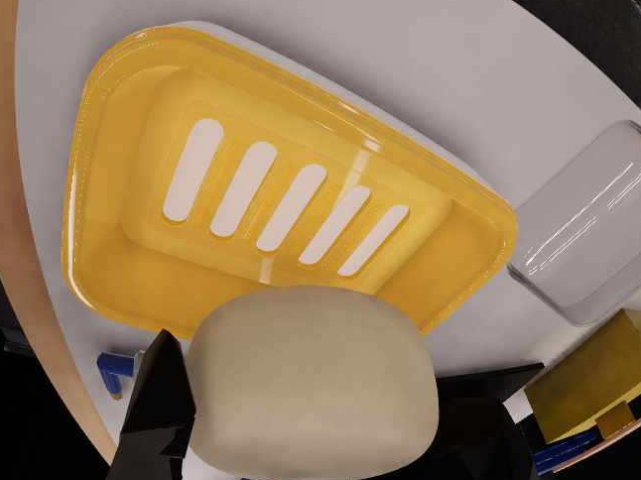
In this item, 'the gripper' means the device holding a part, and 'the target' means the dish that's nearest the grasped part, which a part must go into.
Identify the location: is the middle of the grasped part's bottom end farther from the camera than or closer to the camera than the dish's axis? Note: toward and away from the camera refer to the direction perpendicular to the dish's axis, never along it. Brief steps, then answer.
Leading end at (307, 354), dish at (293, 273)
Gap along the axis ≈ 15.0 mm
Pushed straight in, it lands at (302, 313)
Its miss has a component of 40.0 px farther from the camera
Scale that way ≈ 2.15 px/mm
Offset = 40.0 / 2.15 = 18.6 mm
So: Farther
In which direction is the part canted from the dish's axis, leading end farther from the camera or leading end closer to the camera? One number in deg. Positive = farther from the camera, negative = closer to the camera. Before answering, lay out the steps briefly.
If it were straight, the part would be seen about 60° from end-on
It's seen about 59° from end-on
Its back end leans 60 - 59 = 1° closer to the camera, so its leading end points farther from the camera
So: 1
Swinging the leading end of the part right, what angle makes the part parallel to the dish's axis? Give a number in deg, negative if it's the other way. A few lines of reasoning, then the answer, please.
Leading end at (307, 354)
30 mm back along its center line: (311, 453)
If it were straight, that would be at (323, 453)
The difference has a component of 11.9 px left
At about 4.0 px/mm, that's 11.9 / 4.0 = 3.0 mm
Its back end leans asin(3.0 / 30) = 6° that way, so its leading end points right
So: -6
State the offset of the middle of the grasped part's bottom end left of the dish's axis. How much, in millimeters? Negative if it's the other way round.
-1.4
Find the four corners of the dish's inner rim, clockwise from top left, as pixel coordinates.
(120, 41), (522, 239), (376, 369), (74, 302)
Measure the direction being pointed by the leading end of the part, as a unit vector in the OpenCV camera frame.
[-0.10, -0.67, 0.73]
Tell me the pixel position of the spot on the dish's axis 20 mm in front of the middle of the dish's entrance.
(300, 334)
